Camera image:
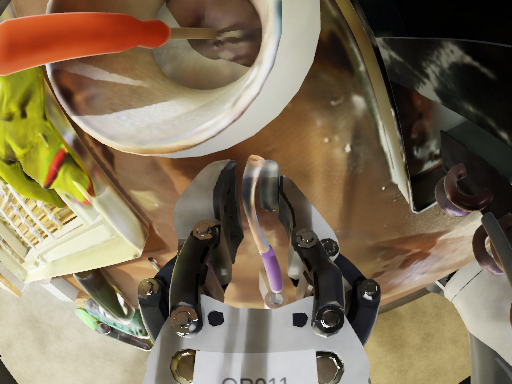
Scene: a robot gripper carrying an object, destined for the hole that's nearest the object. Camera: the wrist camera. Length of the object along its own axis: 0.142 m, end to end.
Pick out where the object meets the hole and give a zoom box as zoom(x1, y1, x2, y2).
zoom(220, 230, 320, 330)
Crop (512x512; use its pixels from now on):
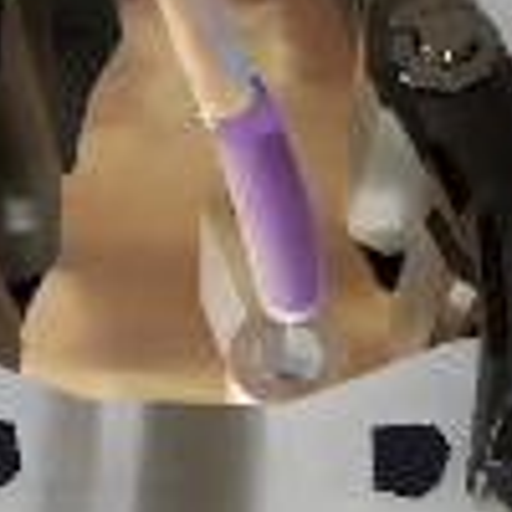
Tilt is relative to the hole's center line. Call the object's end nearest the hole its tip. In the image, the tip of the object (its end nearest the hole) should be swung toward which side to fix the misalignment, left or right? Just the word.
left
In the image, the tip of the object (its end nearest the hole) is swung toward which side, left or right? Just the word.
right
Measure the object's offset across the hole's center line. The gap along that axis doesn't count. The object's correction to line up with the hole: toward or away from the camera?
Toward
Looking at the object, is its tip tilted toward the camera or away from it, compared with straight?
away
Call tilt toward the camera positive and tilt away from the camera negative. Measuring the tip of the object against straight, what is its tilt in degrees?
-3°
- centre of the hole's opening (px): (287,355)
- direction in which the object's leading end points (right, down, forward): [0.16, 0.77, 0.61]
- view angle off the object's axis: 28°
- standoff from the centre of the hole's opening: 21 mm
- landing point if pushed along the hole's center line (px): (284,344)
